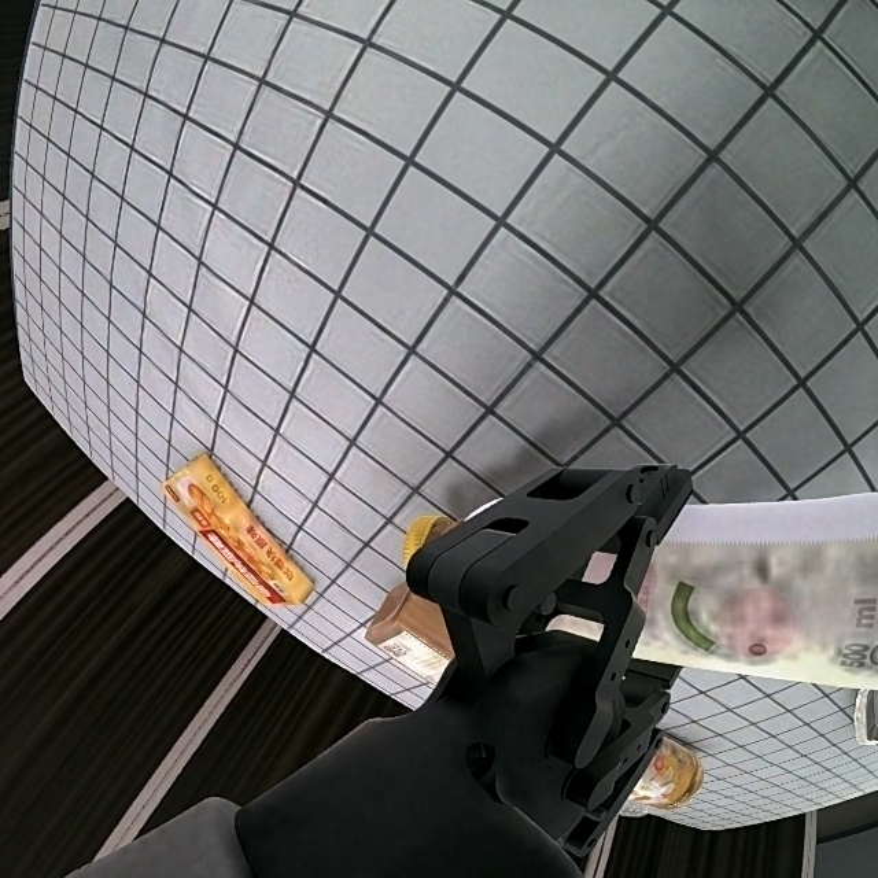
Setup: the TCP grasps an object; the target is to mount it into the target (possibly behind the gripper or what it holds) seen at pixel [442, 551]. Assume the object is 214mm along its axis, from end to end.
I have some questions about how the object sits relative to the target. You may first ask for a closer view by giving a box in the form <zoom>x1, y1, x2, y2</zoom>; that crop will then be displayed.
<zoom>360, 350, 700, 690</zoom>
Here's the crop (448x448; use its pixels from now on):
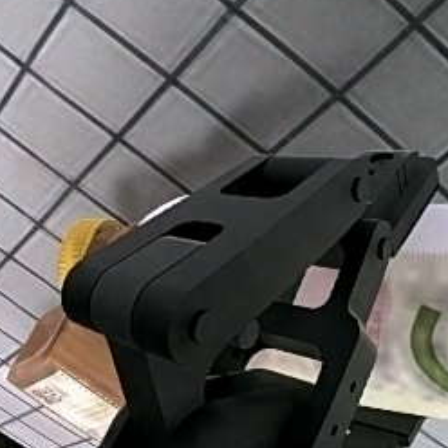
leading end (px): (111, 270)
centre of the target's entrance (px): (109, 266)
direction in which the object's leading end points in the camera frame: [-0.71, 0.06, 0.70]
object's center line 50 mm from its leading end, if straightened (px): (237, 275)
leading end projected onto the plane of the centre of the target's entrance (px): (96, 269)
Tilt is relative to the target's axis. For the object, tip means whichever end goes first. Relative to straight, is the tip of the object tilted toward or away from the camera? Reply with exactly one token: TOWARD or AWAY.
AWAY
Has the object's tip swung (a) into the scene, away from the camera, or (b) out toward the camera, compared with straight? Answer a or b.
a
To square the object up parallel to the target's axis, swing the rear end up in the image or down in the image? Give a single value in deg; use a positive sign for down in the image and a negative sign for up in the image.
-4
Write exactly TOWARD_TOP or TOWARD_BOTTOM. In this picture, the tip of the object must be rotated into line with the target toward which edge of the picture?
TOWARD_BOTTOM
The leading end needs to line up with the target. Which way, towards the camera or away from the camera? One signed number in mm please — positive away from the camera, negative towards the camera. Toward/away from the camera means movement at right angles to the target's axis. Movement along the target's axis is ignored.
11
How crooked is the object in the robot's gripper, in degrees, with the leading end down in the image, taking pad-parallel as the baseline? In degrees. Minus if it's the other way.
0
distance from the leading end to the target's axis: 11 mm
